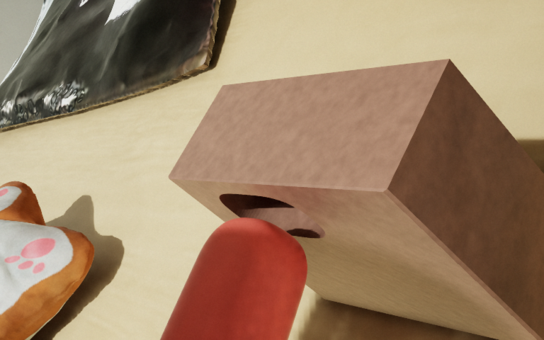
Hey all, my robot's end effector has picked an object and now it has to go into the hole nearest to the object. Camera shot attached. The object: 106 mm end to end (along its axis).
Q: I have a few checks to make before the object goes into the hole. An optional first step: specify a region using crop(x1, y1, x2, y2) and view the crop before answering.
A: crop(150, 90, 400, 340)
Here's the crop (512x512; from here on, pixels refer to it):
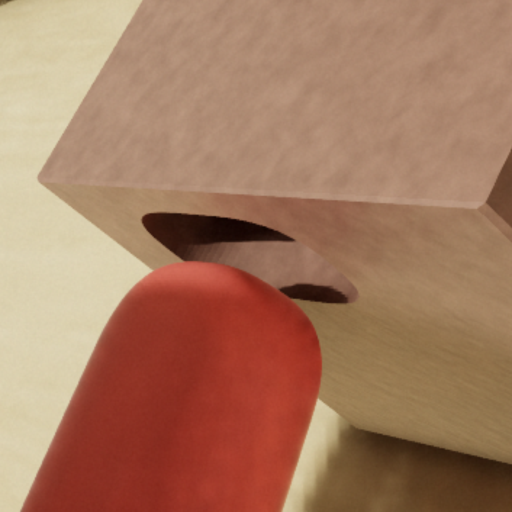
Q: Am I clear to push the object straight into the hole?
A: No. Swing the object's back end 6.4 degrees left and 4.0 degrees closer to the camera, pivoting on its leading end. Shift the object 0.6 mm left and 1.9 mm farther from the camera. Then guide it straight in.
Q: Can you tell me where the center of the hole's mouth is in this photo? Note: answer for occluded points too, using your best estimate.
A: (245, 257)
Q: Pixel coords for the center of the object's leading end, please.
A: (241, 274)
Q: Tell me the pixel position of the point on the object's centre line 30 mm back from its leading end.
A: (157, 488)
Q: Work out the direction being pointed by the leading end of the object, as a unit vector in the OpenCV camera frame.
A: [0.36, -0.89, 0.27]
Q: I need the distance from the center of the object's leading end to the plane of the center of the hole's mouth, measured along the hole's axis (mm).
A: 2.9 mm
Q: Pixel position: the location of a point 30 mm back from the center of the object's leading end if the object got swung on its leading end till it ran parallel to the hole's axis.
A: (134, 476)
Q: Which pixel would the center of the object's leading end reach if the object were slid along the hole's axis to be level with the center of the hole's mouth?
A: (251, 256)
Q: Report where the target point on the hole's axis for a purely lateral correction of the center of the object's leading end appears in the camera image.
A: (236, 276)
